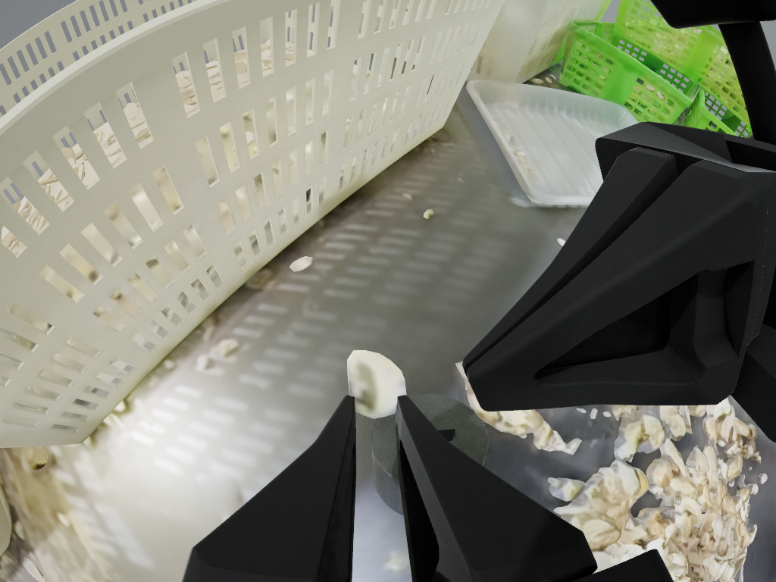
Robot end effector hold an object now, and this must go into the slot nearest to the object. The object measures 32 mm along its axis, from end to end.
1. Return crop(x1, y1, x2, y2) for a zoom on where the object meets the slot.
crop(300, 330, 540, 570)
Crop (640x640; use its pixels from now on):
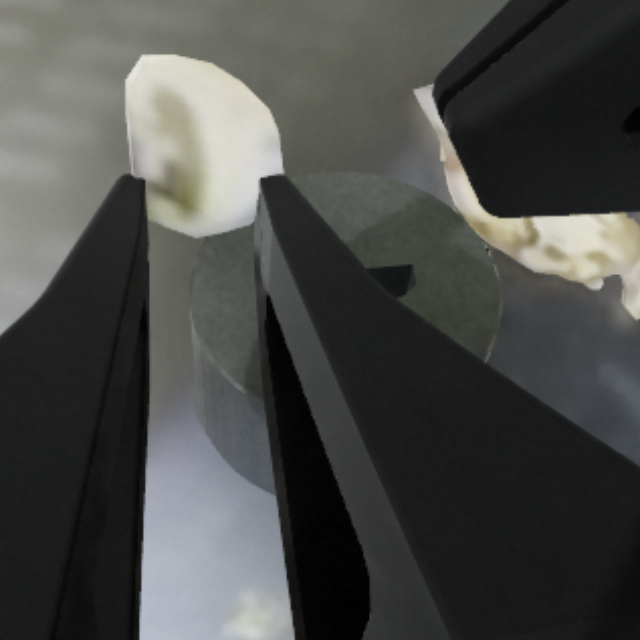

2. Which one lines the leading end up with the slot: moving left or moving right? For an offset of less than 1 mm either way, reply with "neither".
Right

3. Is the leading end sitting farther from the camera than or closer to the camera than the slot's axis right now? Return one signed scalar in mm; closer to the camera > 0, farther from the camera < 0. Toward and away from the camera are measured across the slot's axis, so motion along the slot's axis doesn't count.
12.4

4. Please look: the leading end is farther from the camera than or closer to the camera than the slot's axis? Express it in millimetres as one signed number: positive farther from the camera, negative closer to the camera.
-12.4

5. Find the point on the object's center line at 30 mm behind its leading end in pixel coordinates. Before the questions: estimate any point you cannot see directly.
[180, 64]

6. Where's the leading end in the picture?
[219, 230]

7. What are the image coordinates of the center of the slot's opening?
[347, 286]

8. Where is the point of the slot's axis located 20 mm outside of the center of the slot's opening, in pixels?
[358, 208]

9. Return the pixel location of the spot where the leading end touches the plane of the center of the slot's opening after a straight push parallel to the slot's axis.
[223, 346]

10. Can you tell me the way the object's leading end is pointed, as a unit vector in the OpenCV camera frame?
[0.12, 0.82, 0.57]

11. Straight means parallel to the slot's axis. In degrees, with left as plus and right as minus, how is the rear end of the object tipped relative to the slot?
+6.5°

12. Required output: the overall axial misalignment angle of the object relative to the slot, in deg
7.0 degrees
